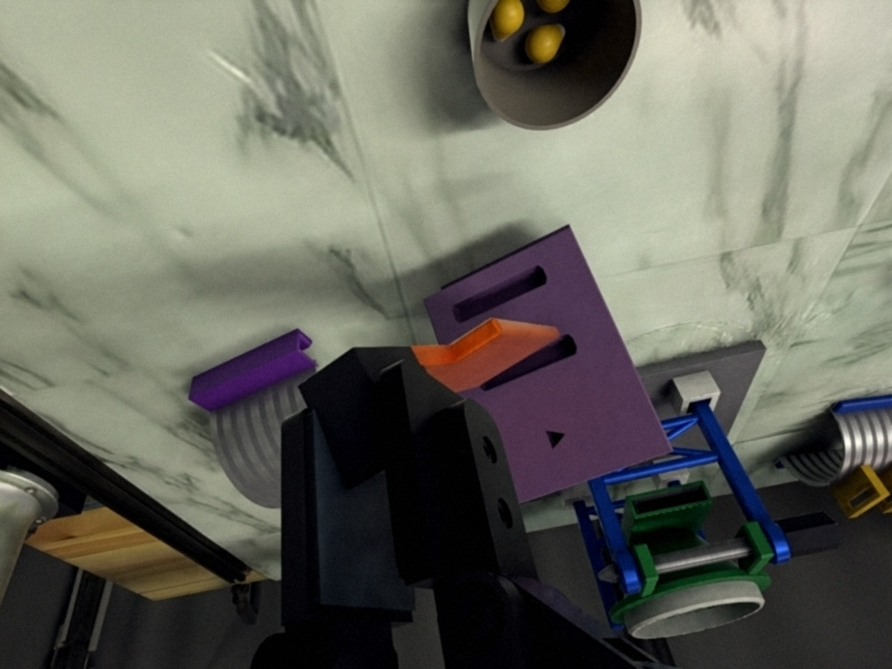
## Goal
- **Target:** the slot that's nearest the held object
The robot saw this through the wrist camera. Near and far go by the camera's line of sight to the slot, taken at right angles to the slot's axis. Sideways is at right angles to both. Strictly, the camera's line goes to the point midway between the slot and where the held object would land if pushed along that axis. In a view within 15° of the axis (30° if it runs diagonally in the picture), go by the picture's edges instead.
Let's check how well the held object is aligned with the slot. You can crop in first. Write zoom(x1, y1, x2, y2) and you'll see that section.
zoom(310, 100, 650, 440)
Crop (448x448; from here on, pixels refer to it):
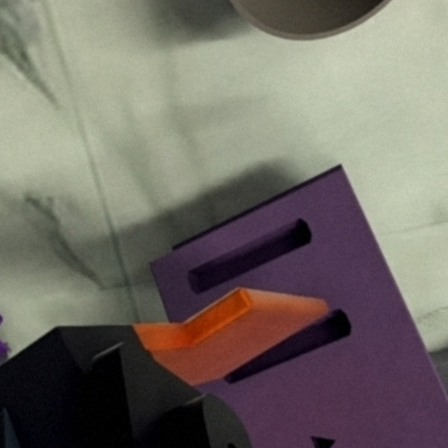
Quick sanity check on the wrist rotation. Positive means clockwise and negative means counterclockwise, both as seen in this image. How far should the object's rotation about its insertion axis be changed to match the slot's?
8°
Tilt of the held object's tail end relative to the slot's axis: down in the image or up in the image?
down
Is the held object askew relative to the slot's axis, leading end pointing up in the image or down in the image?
up
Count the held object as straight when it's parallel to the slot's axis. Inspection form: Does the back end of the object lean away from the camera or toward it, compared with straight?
The back end leans 5° toward the camera.
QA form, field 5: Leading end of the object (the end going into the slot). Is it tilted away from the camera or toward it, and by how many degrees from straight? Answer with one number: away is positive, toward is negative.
5°
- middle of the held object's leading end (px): [268, 339]
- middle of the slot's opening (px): [283, 347]
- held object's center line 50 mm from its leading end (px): [226, 344]
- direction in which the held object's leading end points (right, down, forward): [0.36, 0.01, 0.93]
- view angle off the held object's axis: 14°
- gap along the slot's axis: 2.0 cm
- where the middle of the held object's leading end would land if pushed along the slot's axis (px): [282, 346]
